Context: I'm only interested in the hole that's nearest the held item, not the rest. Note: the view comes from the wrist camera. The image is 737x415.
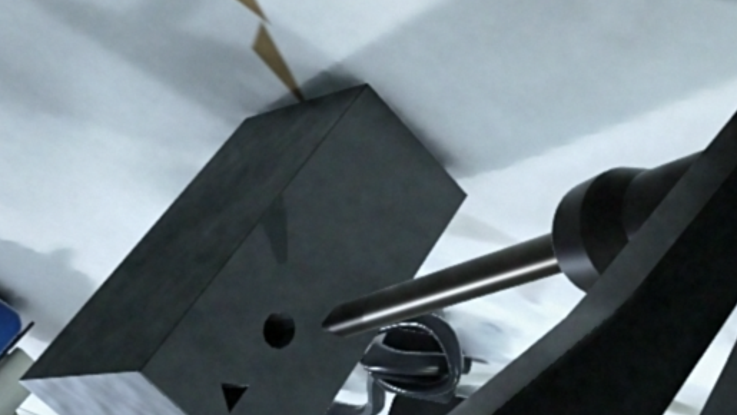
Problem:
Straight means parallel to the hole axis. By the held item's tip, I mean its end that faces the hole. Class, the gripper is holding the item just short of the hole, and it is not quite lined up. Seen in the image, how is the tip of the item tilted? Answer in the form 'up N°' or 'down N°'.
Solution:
down 5°
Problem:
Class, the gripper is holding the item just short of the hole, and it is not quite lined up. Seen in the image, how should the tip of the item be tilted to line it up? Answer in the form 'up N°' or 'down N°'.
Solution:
up 5°
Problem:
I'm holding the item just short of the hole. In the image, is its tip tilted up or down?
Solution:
Down
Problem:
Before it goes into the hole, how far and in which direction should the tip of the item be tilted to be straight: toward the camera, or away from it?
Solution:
9° toward the camera
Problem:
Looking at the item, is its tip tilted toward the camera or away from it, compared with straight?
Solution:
away
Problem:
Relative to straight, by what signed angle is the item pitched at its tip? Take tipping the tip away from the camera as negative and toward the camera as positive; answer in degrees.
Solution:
-9°
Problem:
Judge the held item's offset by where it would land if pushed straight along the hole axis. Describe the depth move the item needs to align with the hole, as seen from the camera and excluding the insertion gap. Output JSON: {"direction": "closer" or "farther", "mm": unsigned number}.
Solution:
{"direction": "closer", "mm": 2.4}
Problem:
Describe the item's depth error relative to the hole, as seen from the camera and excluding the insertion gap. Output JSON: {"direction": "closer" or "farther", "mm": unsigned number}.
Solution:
{"direction": "farther", "mm": 2.4}
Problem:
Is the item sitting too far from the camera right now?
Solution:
Yes
